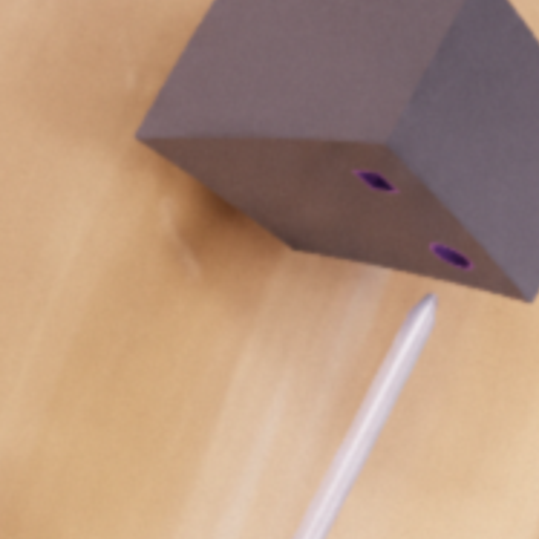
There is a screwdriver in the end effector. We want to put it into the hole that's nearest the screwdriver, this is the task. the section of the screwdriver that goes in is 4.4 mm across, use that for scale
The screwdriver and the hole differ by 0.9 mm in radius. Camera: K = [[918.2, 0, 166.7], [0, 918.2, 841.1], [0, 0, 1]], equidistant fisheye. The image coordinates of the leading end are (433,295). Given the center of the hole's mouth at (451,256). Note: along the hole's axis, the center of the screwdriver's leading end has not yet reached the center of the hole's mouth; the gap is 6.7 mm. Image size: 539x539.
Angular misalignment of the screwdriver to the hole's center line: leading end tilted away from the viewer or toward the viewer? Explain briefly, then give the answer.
If it were straight, the screwdriver would be seen about 73° from end-on
It's seen about 69° from end-on
Its back end leans 73 - 69 = 4° toward the viewer, so its leading end points away from the viewer
Answer: away
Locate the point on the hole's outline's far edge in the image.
(448,262)
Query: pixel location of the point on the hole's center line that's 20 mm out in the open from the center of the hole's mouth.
(395,364)
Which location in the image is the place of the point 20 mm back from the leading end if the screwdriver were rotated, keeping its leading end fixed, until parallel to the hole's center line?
(376,404)
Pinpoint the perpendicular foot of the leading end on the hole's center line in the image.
(433,291)
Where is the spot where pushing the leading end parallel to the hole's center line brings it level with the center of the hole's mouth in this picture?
(451,260)
